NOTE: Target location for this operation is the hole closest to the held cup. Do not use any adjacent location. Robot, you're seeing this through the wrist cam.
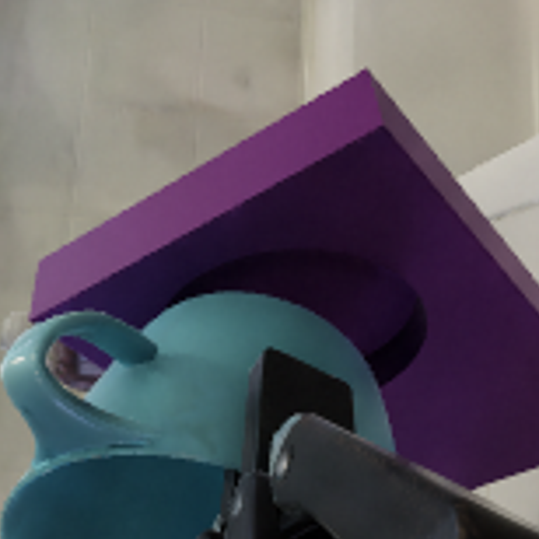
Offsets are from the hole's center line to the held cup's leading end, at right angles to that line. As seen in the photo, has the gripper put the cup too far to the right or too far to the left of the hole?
It has put it too far to the left.
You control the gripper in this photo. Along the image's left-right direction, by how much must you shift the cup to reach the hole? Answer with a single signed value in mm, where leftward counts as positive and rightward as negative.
-11 mm
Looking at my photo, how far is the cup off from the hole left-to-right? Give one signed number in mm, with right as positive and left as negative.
-11 mm
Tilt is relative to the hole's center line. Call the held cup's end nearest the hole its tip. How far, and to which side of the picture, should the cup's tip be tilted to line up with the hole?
13.9° to the left
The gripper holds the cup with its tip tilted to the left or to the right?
The tip is tilted to the right.
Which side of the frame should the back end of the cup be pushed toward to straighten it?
Right
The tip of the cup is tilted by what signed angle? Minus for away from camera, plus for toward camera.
-9.0°
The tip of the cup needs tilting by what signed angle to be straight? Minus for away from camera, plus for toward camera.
+9.0°
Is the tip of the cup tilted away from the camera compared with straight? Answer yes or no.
yes
